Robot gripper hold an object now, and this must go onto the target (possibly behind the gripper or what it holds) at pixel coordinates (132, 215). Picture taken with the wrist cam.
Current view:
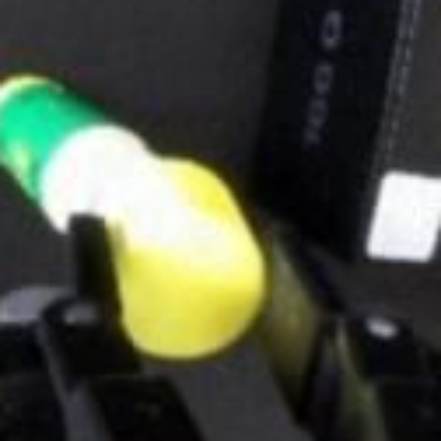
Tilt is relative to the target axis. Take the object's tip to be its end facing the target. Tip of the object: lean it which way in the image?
Left
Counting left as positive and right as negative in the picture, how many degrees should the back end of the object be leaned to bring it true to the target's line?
-12°
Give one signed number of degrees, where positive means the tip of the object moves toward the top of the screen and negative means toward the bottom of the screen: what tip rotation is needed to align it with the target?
-6
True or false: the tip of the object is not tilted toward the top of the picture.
False
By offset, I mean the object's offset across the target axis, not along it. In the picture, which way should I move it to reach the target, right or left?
left
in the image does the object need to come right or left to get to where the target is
left
